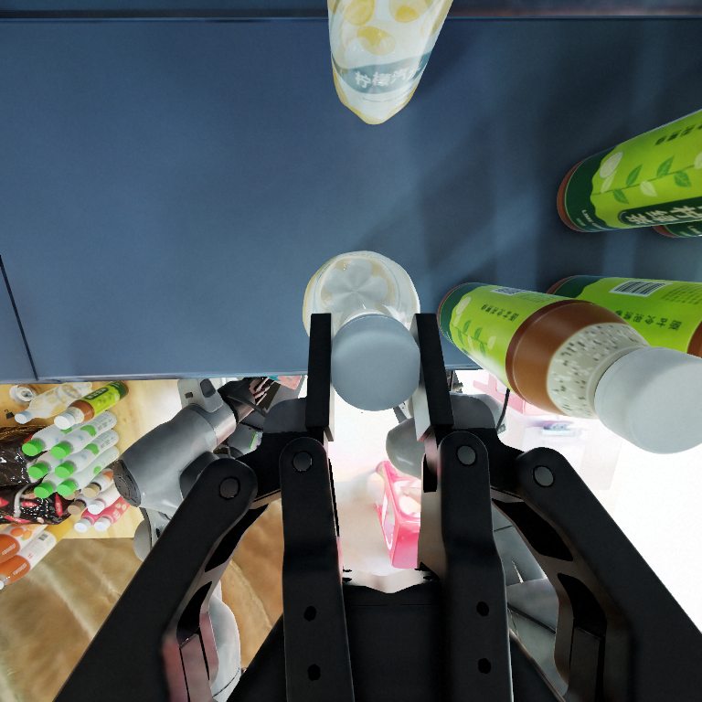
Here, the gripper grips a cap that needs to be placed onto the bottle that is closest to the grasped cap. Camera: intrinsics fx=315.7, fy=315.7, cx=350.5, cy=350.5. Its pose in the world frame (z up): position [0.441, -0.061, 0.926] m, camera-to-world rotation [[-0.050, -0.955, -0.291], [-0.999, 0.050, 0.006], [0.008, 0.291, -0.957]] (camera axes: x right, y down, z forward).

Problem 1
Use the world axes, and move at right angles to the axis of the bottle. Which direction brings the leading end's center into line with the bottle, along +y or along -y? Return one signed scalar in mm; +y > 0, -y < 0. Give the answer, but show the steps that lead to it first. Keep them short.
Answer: Move right ≈ -0.1 mm, along [0.19, -0.98, 0.00]
Move farther from the camera ≈ -2.9 mm, along [-0.98, -0.19, 0.00]
y: -0.1 × -0.98 + -2.9 × -0.19 = 0.6 mm
Final answer: 0.6
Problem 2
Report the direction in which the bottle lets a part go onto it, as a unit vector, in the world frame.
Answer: [0.00, 0.00, -1.00]
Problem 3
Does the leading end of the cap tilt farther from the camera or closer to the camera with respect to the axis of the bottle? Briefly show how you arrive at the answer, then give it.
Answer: If it were straight, the cap would be seen about 18° from end-on
It's seen about 23° from end-on
Its back end leans 23 - 18 = 5° farther from the camera, so its leading end points closer to the camera
Final answer: closer
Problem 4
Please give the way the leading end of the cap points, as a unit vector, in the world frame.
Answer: [0.09, 0.01, -1.00]
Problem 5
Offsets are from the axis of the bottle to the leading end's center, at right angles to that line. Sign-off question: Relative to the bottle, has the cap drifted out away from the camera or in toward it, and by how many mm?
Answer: Out away from the camera, 2.9 mm
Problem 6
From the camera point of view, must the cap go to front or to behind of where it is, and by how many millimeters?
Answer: To front, 2.9 mm
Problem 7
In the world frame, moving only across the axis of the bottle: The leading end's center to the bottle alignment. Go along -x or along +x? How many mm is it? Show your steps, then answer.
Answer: Move right ≈ -0.1 mm, along [0.19, -0.98, 0.00]
Move farther from the camera ≈ -2.9 mm, along [-0.98, -0.19, 0.00]
x: -0.1 × 0.19 + -2.9 × -0.98 = 2.8 mm
Final answer: +x, 2.8 mm
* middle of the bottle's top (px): (369,343)
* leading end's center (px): (372,354)
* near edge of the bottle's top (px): (361,310)
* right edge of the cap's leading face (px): (414,344)
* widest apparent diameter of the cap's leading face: 85 px
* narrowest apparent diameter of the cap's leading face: 78 px
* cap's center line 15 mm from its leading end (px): (376,373)
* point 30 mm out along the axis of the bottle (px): (376,372)
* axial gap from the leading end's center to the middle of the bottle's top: 4.6 mm
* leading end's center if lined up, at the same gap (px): (370,346)
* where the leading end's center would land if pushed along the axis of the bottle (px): (371,350)
